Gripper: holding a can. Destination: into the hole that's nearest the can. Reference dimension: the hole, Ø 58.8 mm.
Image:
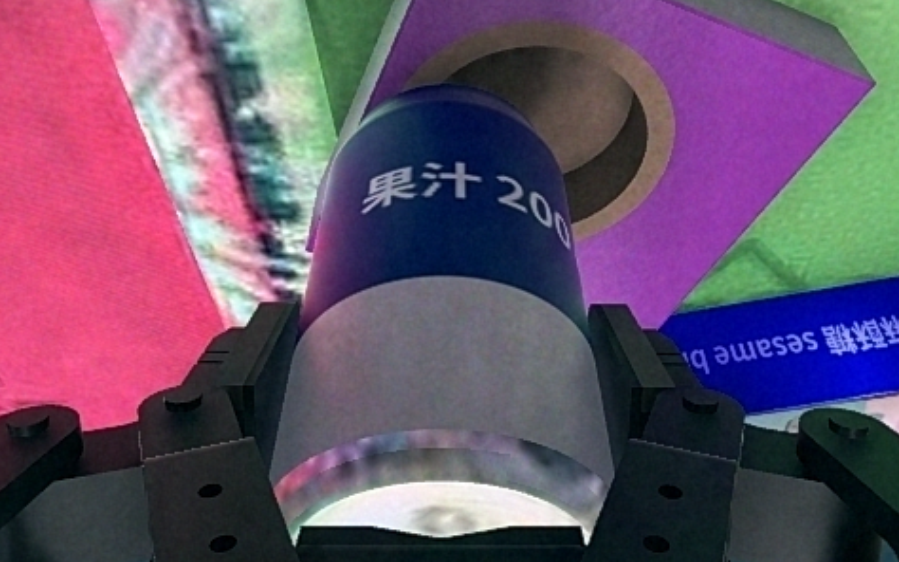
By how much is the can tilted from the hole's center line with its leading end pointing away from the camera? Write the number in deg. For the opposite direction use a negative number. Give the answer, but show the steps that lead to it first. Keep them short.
If it were straight, the can would be seen about 39° from end-on
It's seen about 37° from end-on
Its tail end leans 39 - 37 = 2° closer to the camera, so its leading end points farther from the camera
So: 2
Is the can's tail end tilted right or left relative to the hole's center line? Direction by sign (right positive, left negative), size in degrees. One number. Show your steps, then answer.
Leading end at (446, 169)
50 mm back along its center line: (444, 320)
If it were straight, that would be at (444, 327)
The difference has a component of 1.1 px right
At about 4.98 px/mm, that's 1.1 / 4.98 = 0.2 mm
Its tail end leans asin(0.2 / 50) = 0° that way
So: 0
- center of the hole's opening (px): (530, 147)
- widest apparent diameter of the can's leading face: 197 px
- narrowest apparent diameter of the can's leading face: 158 px
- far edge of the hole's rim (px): (530, 232)
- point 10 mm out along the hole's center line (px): (533, 173)
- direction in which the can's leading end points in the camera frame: [-0.01, -0.61, 0.79]
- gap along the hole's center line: 5.8 mm
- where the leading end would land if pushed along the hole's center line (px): (446, 154)
